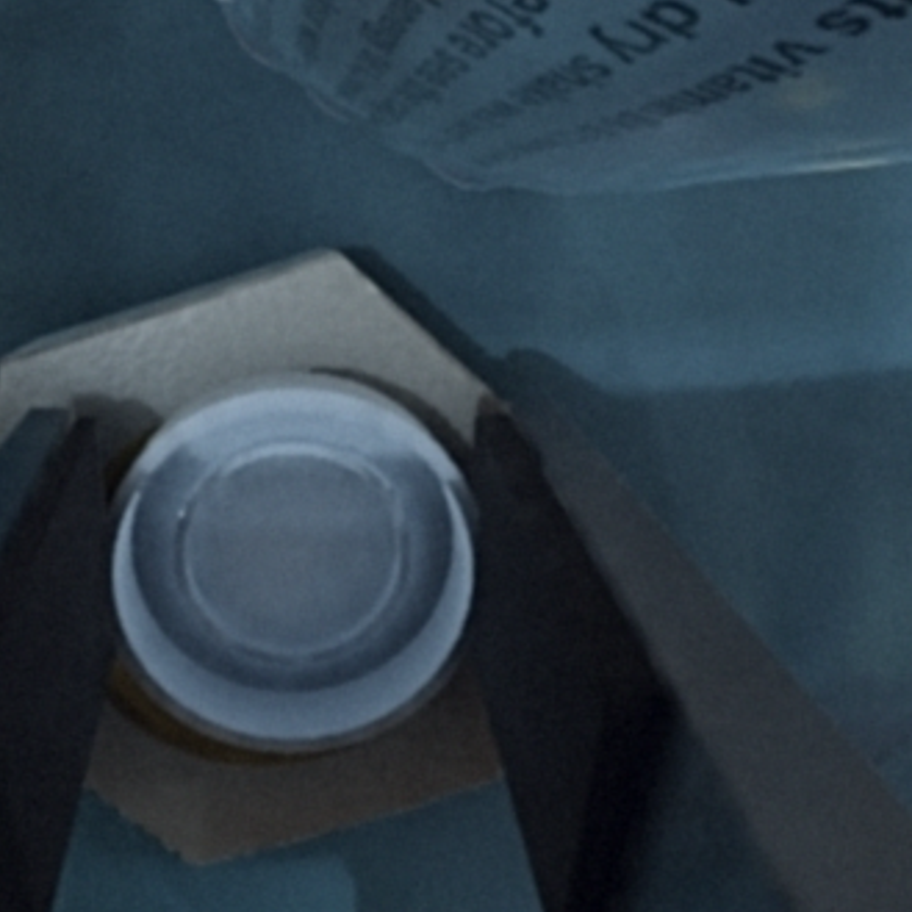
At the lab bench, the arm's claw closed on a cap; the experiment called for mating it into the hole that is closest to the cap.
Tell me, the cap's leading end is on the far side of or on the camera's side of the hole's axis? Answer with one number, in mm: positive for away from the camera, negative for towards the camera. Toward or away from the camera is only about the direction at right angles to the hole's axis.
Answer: -5.5
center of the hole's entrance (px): [261, 594]
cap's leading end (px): [292, 541]
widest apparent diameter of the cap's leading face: 348 px
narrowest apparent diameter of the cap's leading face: 325 px
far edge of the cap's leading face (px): [301, 697]
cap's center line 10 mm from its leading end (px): [292, 574]
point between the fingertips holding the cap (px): [291, 532]
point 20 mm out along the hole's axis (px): [262, 677]
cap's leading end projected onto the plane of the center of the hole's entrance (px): [291, 540]
